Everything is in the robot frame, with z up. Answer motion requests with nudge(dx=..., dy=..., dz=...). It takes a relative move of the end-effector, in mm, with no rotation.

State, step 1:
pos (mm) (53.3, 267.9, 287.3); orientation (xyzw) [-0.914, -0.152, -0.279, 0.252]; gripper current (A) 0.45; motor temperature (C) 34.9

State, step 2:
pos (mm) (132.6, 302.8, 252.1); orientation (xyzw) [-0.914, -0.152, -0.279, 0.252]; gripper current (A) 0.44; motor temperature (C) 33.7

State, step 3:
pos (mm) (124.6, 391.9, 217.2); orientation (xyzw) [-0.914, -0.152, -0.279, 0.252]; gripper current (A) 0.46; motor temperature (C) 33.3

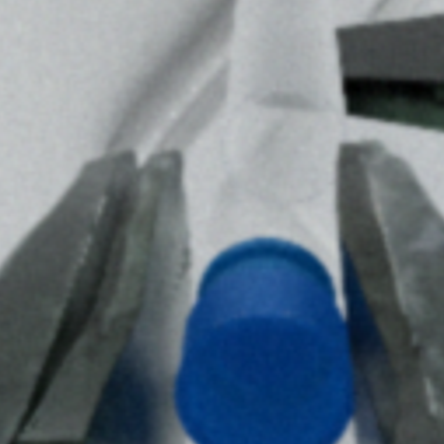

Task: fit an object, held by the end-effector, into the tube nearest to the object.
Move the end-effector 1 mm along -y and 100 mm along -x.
nudge(dx=-100.0, dy=-1.0, dz=0.0)
